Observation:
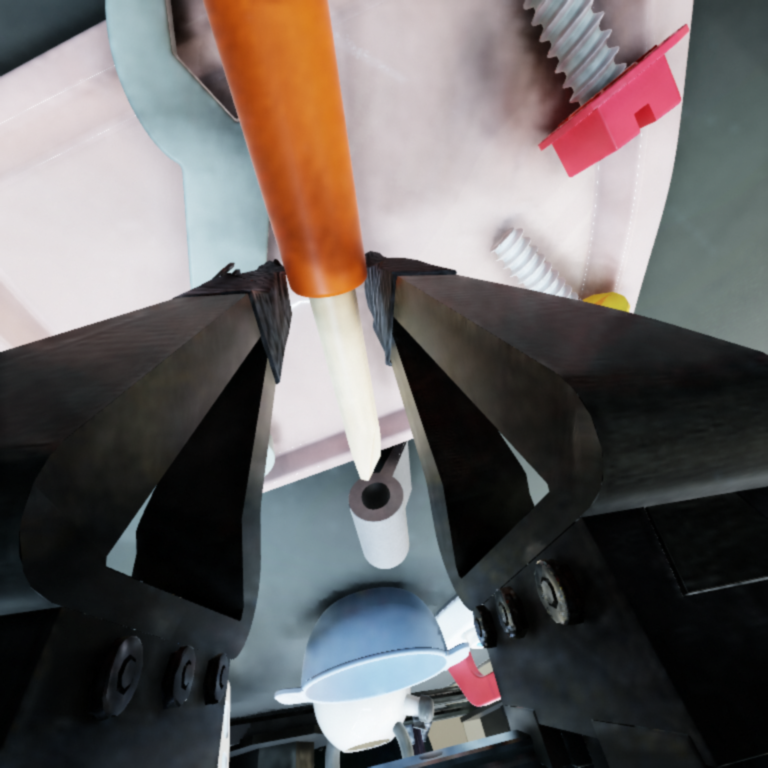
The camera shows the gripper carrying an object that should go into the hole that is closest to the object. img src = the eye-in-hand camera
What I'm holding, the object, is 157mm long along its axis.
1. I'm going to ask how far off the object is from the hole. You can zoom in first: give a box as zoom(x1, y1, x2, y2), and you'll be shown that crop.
zoom(300, 370, 500, 570)
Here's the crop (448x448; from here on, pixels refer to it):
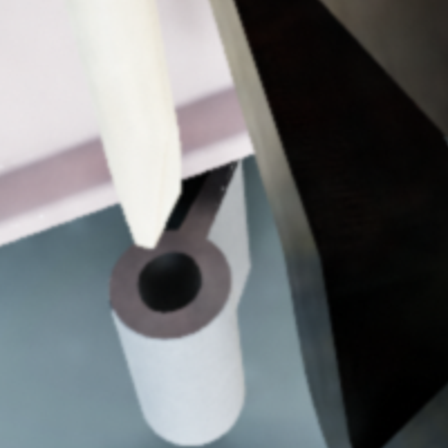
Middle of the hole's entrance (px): (169, 281)
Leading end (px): (159, 218)
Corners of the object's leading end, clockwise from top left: (162, 188), (181, 193), (154, 251), (134, 245)
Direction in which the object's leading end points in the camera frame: [0.11, 0.77, 0.63]
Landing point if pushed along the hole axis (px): (173, 292)
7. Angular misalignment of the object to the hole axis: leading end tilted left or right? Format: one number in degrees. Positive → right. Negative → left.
1
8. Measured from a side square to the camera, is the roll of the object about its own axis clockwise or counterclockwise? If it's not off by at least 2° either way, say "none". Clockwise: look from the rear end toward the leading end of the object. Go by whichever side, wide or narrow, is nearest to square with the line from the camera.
Clockwise
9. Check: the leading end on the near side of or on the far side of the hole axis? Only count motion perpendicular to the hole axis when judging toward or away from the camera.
Near side
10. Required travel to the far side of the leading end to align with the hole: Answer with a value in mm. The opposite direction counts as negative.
2.7
